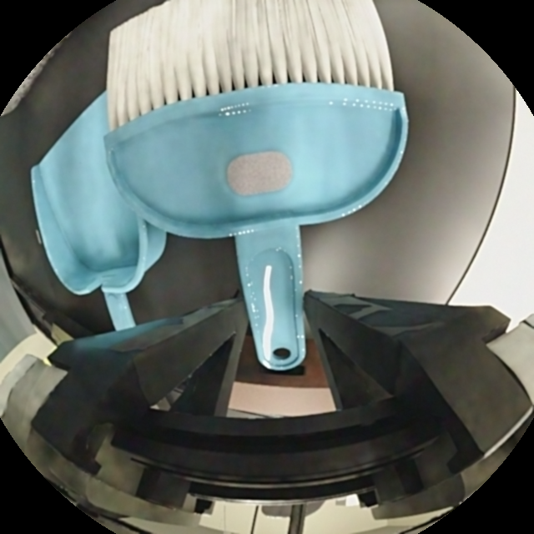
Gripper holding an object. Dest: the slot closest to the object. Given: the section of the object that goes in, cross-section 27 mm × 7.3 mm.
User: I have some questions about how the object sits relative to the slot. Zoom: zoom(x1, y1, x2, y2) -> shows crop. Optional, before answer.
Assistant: zoom(160, 230, 350, 420)
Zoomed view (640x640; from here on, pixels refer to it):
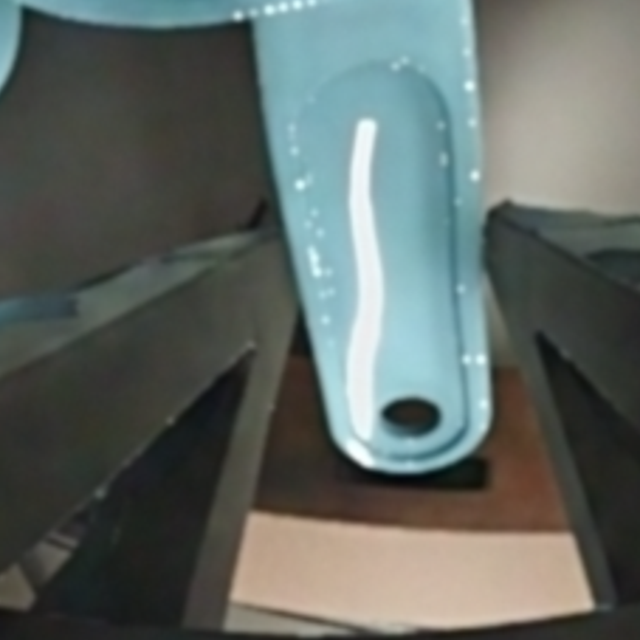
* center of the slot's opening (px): (414, 471)
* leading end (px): (413, 459)
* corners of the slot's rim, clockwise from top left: (345, 449), (488, 457), (486, 492), (338, 482)
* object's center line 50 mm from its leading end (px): (391, 236)
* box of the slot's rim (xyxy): [338, 449, 488, 492]
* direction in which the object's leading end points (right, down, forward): [0.10, 0.90, 0.43]
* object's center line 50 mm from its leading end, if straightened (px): (400, 252)
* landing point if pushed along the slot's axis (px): (414, 478)
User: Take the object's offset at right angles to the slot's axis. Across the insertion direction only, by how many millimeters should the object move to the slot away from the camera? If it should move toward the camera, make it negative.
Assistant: +1.7 mm
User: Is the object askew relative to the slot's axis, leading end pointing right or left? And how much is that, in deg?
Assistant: right, 1°
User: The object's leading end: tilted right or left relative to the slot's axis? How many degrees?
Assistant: right, 1°
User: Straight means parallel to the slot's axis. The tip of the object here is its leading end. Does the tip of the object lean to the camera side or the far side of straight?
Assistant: It leans to the camera side, by 4°.
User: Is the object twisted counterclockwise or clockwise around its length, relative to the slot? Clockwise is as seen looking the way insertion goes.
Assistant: counterclockwise
